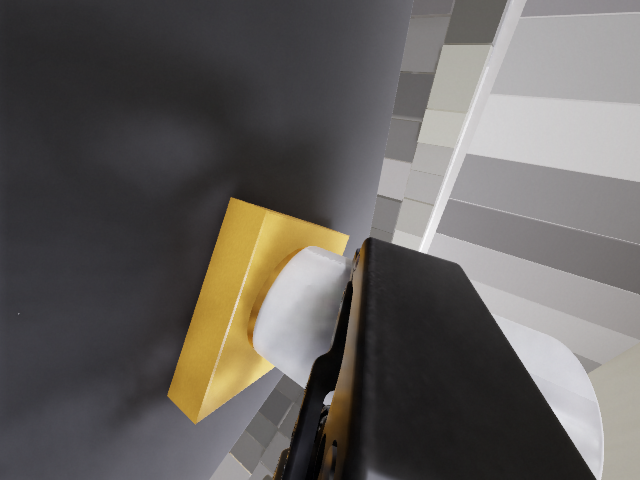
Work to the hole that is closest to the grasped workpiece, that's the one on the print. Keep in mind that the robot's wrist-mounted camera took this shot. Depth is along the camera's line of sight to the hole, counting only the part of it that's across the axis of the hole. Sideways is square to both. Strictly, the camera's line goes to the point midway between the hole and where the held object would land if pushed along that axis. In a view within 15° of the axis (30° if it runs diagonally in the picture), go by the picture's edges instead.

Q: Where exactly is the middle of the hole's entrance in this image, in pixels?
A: [289, 297]

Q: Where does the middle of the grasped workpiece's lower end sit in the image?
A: [289, 296]

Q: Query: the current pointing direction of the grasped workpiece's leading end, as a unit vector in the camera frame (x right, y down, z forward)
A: [-0.88, -0.38, 0.29]

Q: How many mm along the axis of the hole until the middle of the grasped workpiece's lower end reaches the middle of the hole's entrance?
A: 6.2 mm

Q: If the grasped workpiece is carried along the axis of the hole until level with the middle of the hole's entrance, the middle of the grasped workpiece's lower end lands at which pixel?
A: [281, 291]

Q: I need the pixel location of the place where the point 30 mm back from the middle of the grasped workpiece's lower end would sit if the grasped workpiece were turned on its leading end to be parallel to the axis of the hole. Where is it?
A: [331, 318]

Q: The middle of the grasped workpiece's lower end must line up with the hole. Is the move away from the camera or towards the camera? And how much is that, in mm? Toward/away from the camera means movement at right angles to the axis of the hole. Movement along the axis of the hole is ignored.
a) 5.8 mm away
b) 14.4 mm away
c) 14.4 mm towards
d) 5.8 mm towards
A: b

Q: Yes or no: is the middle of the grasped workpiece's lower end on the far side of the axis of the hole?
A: No

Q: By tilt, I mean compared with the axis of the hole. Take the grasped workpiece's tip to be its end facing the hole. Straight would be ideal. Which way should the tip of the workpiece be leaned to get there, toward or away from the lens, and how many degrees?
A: Away from the lens, 7°

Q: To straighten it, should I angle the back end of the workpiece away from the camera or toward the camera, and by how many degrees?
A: Toward the camera, 7 degrees
